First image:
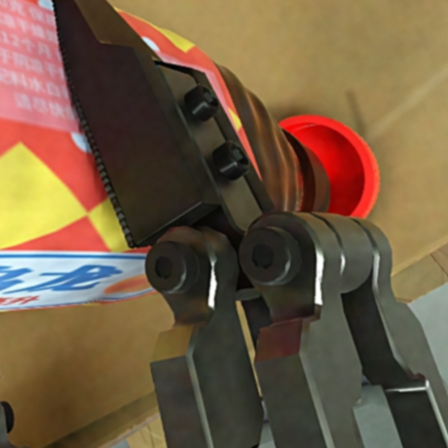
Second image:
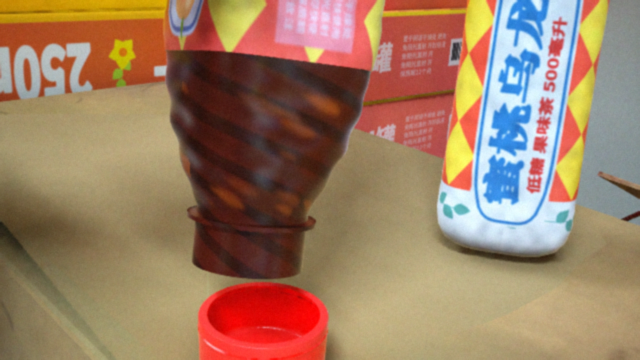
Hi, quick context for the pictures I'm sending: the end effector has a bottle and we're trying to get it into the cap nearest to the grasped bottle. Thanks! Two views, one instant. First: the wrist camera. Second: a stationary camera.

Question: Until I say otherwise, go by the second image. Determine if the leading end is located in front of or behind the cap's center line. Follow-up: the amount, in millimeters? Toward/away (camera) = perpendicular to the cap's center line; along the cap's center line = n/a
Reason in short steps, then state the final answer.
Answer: The second image: leading end at (247, 264), cap at (263, 312)
The first image: leading end at (277, 192), cap at (307, 176)
Let g be the gap along the axis, d the offset away from the second image's camera, and s the offset to the right in the second image
s ≈ -5.5 mm
In the second image it looks 14.5 mm out along the axis: 0.86 g + 0.5 d + 0.01 s = 14.5
In the first image it looks 8.6 mm out along the axis: 0.23 g + 0.97 d + 0.04 s = 8.6
Solving: g = 13.5 mm, d = 5.9 mm
So: 5.9 mm behind

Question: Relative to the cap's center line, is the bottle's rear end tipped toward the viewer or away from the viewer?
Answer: Away
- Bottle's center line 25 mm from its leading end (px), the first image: (233, 185)
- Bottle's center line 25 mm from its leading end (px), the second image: (255, 183)
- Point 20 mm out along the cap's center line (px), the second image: (266, 253)
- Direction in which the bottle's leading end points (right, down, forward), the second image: [-0.10, 0.99, 0.11]
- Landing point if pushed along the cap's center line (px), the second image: (246, 302)
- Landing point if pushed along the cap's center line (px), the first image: (289, 192)
